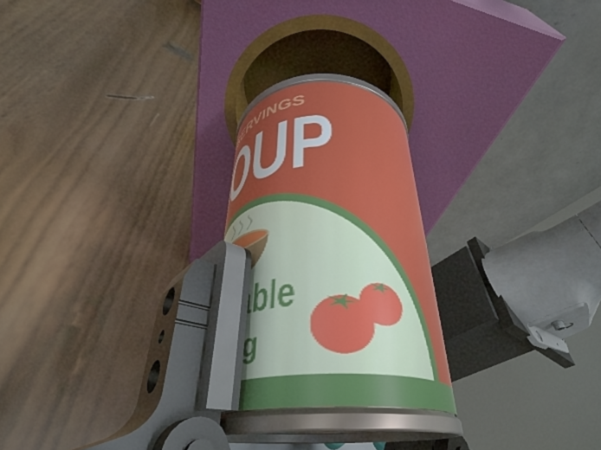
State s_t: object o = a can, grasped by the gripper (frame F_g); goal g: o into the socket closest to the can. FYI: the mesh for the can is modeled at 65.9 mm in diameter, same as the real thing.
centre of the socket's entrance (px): (319, 121)
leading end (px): (321, 149)
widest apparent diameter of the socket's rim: 167 px
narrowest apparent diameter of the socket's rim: 157 px
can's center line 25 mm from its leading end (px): (323, 200)
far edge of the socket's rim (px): (323, 187)
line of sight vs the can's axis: 45.3°
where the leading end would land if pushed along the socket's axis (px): (320, 132)
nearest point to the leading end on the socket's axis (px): (320, 137)

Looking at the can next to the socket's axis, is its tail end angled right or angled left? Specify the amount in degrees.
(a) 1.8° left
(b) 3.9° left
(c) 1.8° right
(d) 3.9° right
a

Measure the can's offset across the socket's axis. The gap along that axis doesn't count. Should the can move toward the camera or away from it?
toward

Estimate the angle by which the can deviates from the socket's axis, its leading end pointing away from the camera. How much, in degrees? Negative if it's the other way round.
-13.1

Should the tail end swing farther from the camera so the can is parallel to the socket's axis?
no
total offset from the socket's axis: 4.9 mm
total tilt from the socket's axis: 13.2°
